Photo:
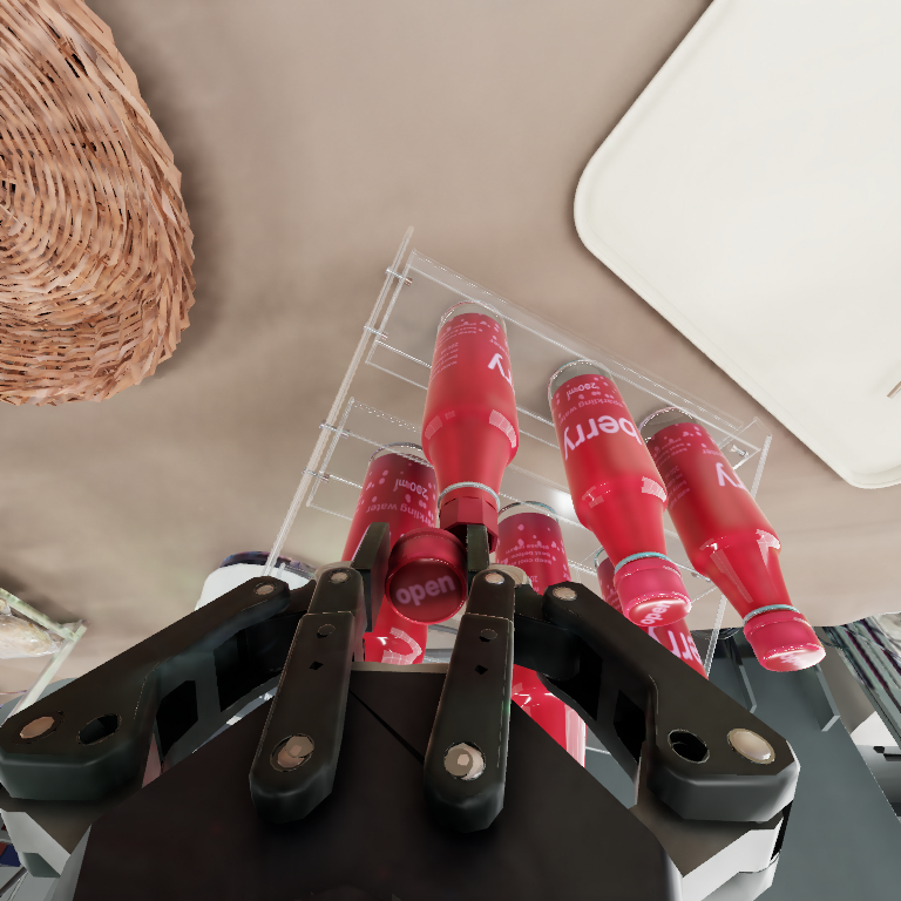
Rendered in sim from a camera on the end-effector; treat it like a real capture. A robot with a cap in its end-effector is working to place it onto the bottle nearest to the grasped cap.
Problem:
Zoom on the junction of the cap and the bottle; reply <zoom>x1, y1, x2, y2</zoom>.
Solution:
<zoom>290, 450, 540, 700</zoom>
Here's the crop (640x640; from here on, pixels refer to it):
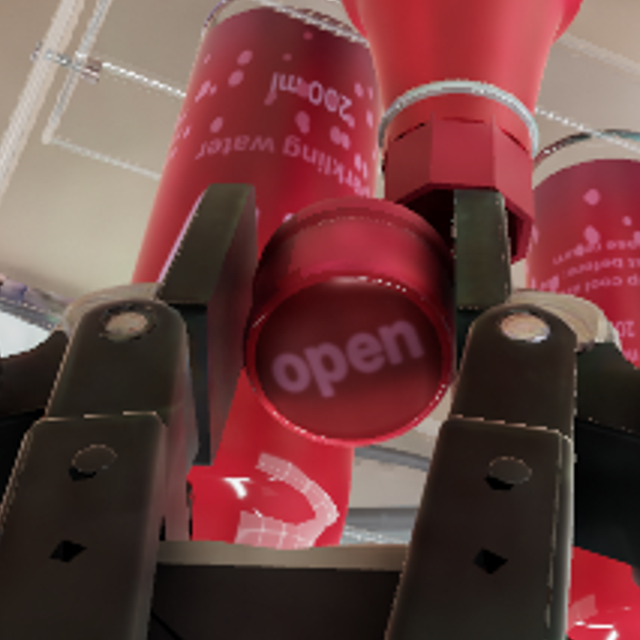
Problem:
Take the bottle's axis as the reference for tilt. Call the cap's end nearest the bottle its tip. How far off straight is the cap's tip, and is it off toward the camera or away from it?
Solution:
23°, away from the camera
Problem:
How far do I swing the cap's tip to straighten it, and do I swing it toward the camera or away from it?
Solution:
23°, toward the camera
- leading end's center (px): (356, 287)
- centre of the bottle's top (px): (455, 233)
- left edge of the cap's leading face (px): (255, 281)
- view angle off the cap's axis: 32°
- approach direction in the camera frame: [0.05, -0.64, 0.77]
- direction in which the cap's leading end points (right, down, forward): [0.01, -0.30, 0.95]
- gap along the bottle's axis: 10 mm
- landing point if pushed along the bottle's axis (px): (362, 232)
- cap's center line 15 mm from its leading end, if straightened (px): (347, 382)
